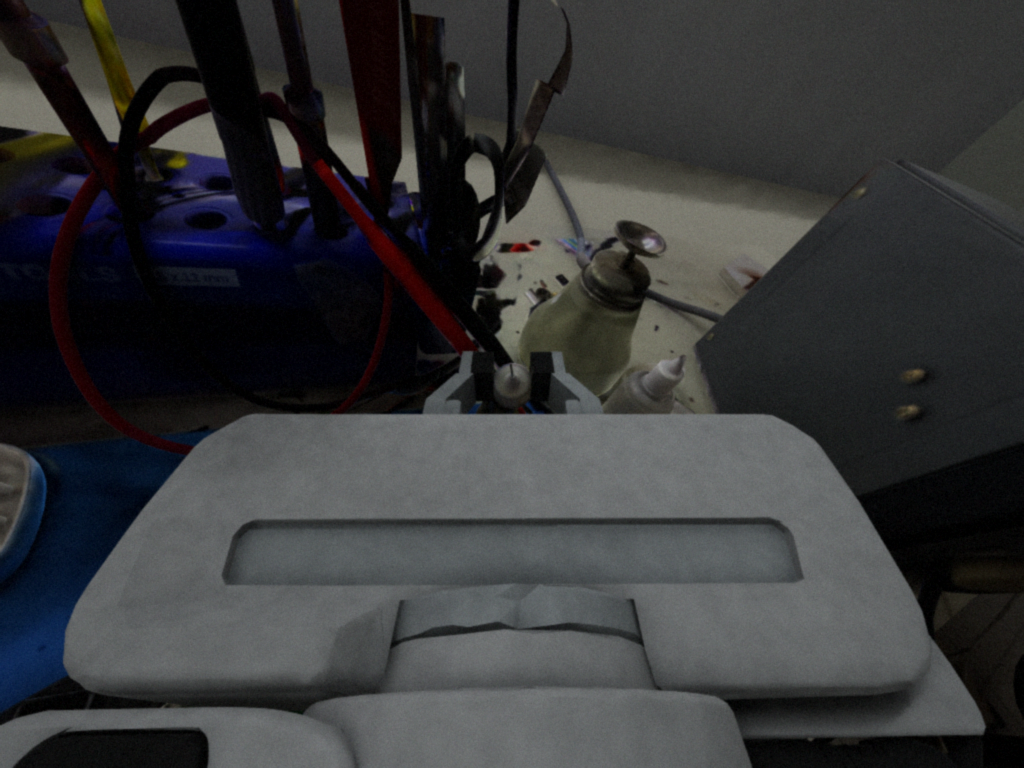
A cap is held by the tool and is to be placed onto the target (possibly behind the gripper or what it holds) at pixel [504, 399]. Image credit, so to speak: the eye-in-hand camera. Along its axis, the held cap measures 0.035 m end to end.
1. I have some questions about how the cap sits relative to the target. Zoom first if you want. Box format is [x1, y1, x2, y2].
[470, 280, 610, 420]
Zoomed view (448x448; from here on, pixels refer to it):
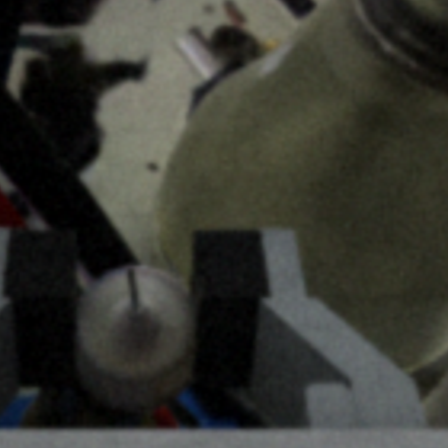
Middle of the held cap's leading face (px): (135, 348)
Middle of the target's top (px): (111, 382)
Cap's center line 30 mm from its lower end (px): (137, 279)
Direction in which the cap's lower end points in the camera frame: [-0.01, 0.30, 0.95]
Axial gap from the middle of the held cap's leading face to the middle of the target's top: 4.9 mm
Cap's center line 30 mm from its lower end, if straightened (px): (196, 215)
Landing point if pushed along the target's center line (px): (126, 367)
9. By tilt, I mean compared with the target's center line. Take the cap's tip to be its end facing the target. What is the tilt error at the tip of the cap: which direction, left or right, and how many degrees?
Right, 7°
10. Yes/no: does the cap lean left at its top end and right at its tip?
yes
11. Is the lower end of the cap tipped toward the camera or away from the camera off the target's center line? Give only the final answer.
Away
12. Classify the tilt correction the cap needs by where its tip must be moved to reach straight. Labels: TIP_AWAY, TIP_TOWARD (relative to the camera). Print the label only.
TIP_TOWARD
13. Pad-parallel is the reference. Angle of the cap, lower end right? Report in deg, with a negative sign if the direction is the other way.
0
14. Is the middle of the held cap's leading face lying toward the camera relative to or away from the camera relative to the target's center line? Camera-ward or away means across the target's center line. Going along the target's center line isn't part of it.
Away
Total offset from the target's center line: 4.1 mm
